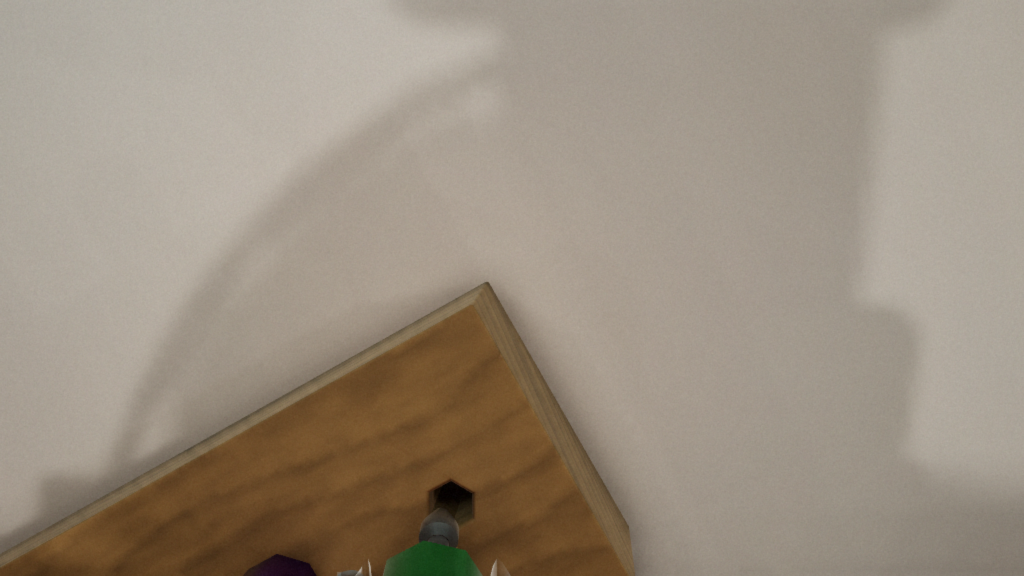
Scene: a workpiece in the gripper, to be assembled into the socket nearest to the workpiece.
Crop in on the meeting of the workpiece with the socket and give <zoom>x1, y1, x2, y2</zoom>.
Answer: <zoom>320, 366, 530, 576</zoom>
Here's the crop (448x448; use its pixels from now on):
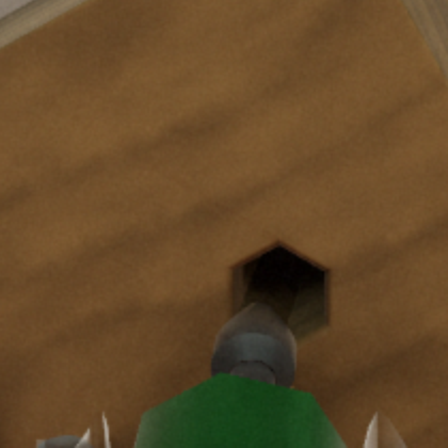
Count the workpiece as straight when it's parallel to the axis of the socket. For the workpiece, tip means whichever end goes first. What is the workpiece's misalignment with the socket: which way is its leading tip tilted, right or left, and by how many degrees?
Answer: Left, 7 degrees
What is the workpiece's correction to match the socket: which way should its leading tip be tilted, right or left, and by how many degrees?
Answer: Right, 7 degrees
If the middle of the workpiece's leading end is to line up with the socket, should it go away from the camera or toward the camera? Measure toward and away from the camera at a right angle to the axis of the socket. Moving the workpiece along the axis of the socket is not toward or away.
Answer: Away
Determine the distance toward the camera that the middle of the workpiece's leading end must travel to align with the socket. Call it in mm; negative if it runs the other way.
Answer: -3
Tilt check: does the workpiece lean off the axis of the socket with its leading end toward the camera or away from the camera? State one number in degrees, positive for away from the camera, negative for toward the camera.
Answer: -8
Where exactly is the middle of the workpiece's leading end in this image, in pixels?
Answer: (259,313)
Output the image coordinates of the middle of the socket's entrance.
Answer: (278,298)
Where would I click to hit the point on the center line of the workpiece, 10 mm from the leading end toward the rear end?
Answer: (248,408)
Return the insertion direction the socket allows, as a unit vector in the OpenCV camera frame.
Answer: [0.06, -0.13, 0.99]
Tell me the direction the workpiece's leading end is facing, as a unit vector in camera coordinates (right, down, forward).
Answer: [0.00, -0.30, 0.95]
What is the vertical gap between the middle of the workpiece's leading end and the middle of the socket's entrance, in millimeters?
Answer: 11 mm
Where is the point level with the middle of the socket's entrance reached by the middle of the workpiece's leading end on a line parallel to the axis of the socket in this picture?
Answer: (282,252)
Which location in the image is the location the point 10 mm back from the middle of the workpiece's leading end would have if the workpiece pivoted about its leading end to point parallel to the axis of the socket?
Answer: (235,378)
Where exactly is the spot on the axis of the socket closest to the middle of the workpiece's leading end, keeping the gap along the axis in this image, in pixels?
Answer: (255,362)
